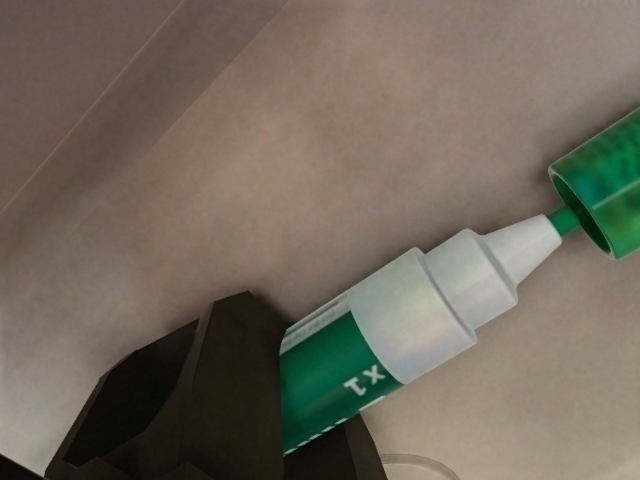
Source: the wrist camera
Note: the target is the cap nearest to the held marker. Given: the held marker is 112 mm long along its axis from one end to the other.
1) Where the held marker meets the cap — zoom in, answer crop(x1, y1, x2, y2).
crop(330, 110, 640, 420)
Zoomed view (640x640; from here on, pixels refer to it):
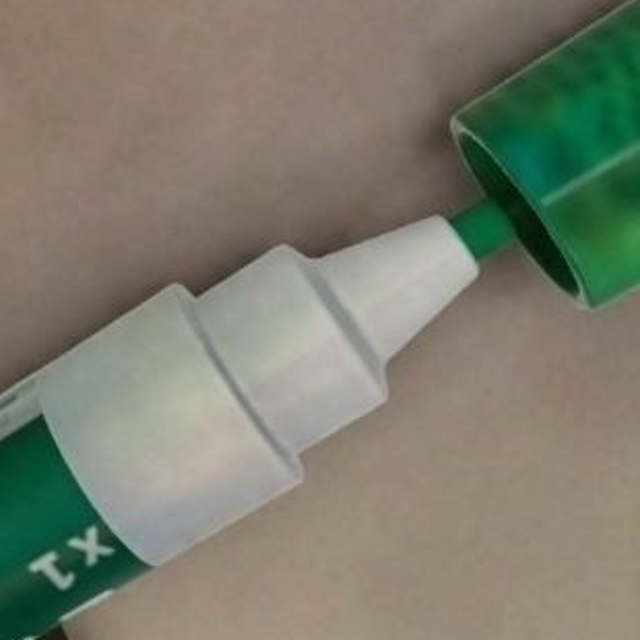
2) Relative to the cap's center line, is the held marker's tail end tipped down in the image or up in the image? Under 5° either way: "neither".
neither
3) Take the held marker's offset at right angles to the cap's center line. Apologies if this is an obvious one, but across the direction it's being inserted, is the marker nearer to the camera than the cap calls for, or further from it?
nearer
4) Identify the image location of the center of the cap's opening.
(516, 213)
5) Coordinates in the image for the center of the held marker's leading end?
(505, 215)
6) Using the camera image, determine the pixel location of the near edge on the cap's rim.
(529, 205)
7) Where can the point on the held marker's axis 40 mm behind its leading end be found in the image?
(43, 499)
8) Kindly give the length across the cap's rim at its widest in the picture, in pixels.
199 px
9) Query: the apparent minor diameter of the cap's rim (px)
29 px
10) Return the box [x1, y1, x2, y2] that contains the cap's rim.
[459, 133, 577, 296]
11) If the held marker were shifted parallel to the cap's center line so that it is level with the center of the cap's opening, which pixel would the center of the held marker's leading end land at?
(517, 207)
